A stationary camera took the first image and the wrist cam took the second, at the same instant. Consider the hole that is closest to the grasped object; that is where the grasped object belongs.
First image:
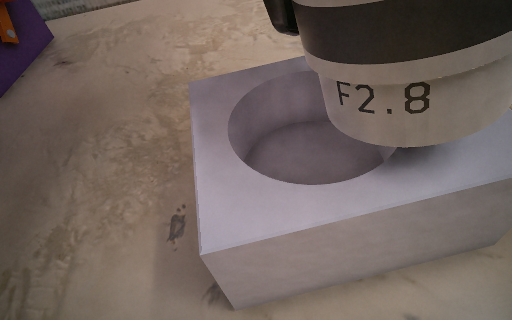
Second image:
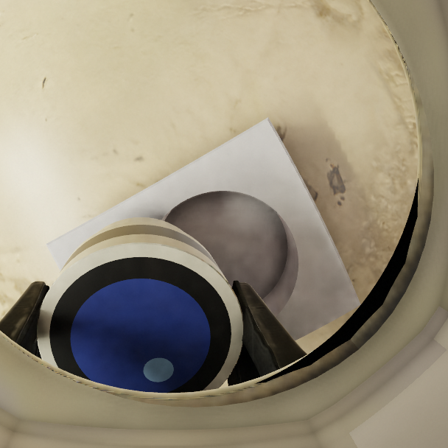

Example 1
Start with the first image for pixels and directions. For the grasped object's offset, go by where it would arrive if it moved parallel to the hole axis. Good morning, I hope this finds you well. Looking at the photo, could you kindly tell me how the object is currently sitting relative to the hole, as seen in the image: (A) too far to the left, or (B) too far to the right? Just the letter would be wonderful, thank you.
B
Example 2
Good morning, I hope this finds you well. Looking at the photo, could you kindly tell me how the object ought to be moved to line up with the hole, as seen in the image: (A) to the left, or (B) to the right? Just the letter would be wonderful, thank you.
A
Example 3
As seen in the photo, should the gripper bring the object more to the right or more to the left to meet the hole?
It should bring it more to the left.
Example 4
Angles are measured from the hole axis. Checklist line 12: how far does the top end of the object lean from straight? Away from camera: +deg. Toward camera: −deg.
2.5°
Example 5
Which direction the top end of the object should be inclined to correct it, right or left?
It should be inclined to the right.
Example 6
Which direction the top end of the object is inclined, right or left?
It is inclined to the left.
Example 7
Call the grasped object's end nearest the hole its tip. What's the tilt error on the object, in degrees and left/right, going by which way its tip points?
12.7° right
